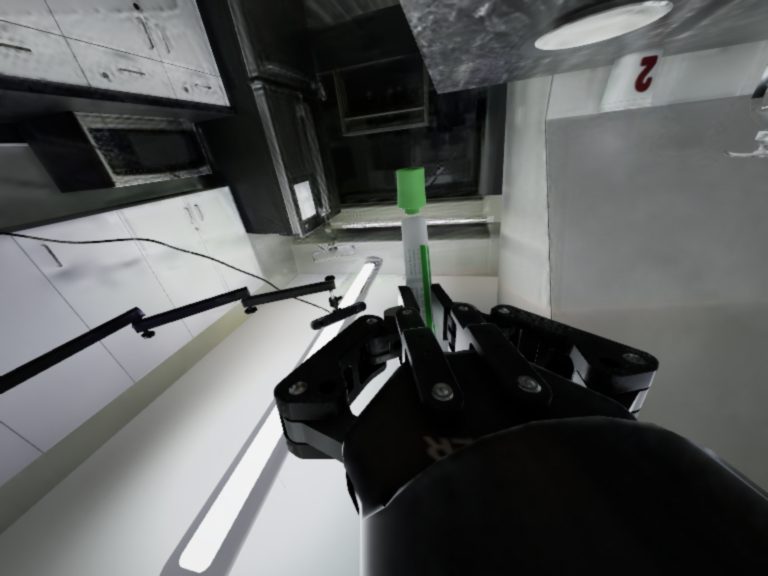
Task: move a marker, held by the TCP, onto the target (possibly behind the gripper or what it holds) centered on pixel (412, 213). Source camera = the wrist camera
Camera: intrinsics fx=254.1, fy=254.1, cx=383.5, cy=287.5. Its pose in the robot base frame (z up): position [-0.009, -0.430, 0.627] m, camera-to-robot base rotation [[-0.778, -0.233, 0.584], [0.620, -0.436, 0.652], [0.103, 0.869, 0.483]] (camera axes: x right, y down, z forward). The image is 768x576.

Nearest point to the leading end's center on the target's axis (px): (412, 220)
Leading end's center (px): (413, 220)

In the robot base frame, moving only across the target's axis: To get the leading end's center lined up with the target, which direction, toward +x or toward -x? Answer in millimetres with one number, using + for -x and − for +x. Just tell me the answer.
-0.4
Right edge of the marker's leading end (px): (426, 219)

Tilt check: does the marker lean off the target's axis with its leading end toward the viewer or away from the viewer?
Away

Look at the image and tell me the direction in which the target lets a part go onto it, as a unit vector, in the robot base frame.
[0.00, 0.00, -1.00]

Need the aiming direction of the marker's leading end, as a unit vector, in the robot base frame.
[0.32, 0.43, -0.84]
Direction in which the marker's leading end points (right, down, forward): [-0.07, -1.00, 0.06]
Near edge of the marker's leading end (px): (413, 216)
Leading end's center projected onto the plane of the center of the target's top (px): (413, 212)

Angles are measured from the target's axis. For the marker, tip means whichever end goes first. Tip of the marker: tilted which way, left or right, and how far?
2° to the left

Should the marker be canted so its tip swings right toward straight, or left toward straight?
Right
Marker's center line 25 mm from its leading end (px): (416, 256)
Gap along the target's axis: 5.0 mm

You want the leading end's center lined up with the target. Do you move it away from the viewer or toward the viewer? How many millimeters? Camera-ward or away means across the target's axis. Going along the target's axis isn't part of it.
Hard to tell from this view: somewhere between 4.0 mm toward and 8.0 mm away. A closer look or another angle would help.
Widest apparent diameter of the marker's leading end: 25 px
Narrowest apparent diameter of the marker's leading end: 8 px
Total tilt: 33°
